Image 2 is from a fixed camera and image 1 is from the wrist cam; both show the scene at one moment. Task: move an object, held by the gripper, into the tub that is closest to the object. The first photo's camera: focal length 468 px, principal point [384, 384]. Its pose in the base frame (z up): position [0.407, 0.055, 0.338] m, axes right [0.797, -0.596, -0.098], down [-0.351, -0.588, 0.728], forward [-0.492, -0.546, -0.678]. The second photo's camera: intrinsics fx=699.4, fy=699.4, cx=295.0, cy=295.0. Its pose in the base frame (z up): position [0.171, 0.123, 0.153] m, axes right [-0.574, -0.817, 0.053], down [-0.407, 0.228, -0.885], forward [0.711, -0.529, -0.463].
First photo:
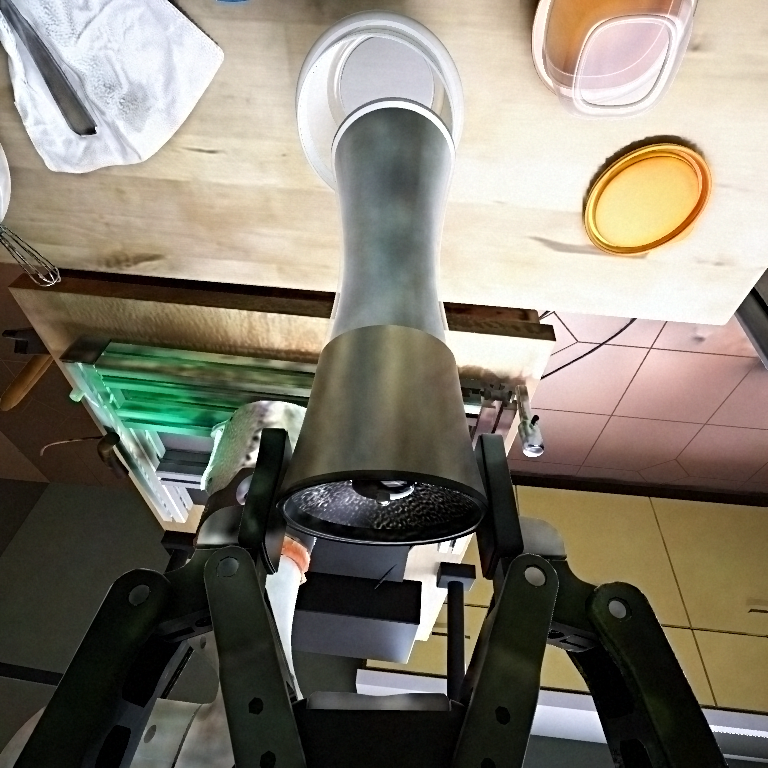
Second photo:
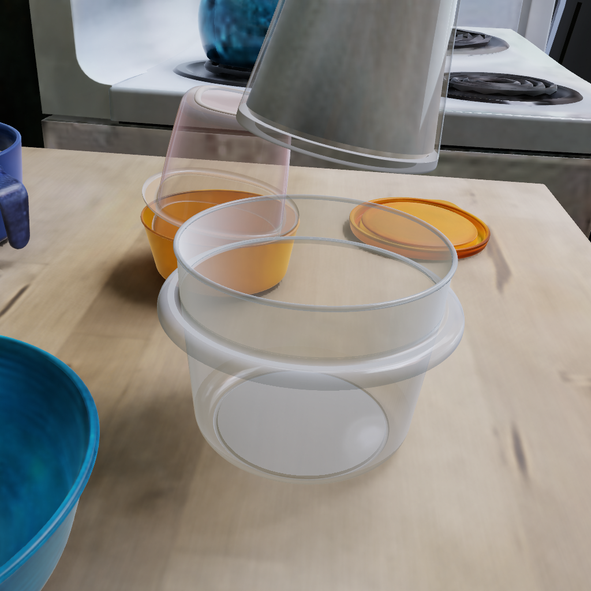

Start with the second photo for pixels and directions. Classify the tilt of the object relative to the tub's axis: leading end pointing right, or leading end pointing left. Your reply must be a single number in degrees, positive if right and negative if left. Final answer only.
-9.7
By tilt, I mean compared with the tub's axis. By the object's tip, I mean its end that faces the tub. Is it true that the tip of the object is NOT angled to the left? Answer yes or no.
no
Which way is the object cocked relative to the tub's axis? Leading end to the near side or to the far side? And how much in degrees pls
4.3 degrees to the near side
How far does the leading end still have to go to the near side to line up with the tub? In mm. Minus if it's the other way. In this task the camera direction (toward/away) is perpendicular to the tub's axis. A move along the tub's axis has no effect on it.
12
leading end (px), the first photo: [393, 161]
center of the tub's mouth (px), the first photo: [374, 131]
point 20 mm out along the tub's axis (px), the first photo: [370, 145]
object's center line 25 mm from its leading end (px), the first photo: [392, 192]
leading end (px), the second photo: [336, 141]
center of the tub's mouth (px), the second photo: [315, 241]
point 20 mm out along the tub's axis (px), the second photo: [320, 178]
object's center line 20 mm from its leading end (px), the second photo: [353, 74]
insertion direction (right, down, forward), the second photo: [-0.05, 0.88, 0.46]
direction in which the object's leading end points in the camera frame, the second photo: [-0.22, 0.89, 0.39]
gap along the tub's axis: 28 mm
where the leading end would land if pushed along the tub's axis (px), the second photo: [329, 227]
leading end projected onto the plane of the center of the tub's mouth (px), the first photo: [397, 140]
